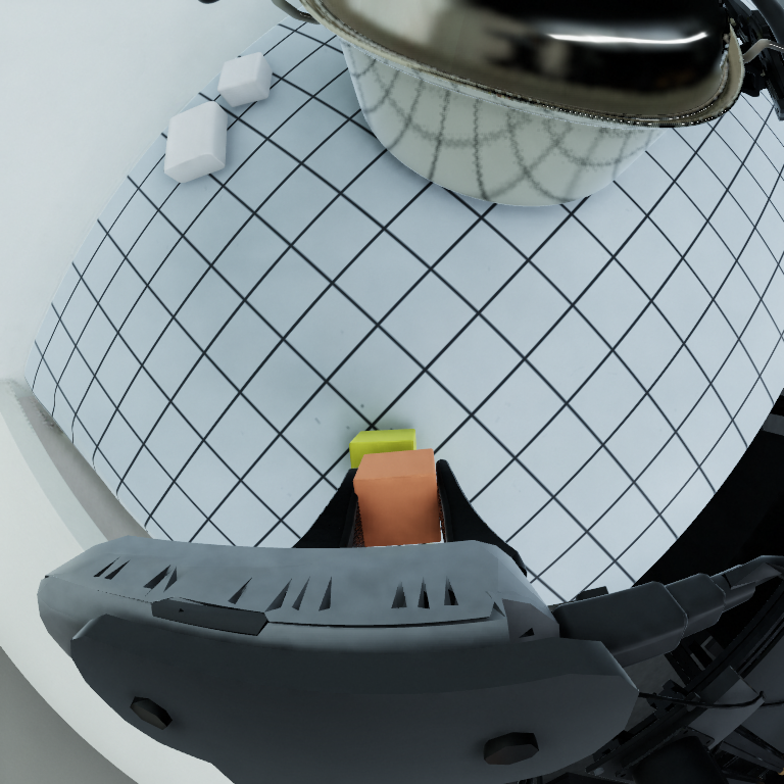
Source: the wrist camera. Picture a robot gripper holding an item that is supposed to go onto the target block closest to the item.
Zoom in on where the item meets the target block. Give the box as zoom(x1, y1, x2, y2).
zoom(280, 370, 470, 560)
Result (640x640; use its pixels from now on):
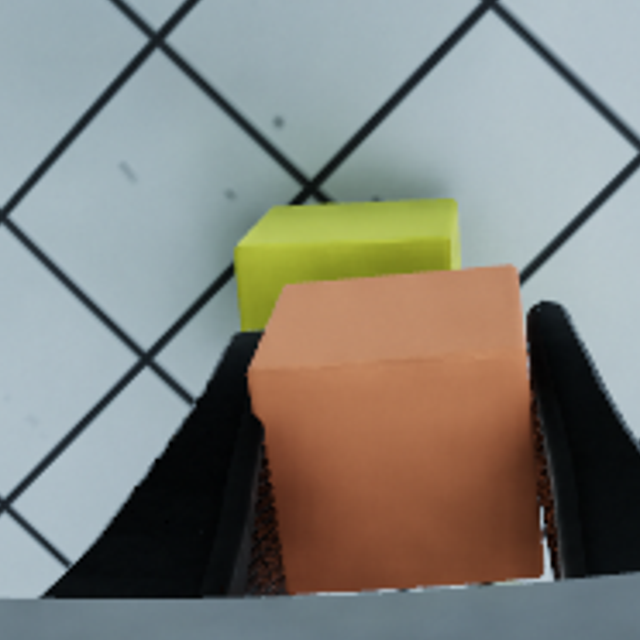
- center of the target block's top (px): (347, 348)
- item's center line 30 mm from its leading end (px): (400, 469)
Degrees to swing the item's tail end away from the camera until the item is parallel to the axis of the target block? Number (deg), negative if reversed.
-4
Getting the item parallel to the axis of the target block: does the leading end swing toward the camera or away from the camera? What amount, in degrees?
away, 4 degrees
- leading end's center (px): (411, 377)
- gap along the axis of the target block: 8.7 mm
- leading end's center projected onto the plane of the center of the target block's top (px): (414, 359)
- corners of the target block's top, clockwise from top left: (230, 245), (451, 236), (462, 447), (250, 451)
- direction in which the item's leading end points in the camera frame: [0.07, -0.17, 0.98]
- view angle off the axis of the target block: 18 degrees
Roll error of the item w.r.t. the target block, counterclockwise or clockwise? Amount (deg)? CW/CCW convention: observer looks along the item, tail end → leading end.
counterclockwise, 3 degrees
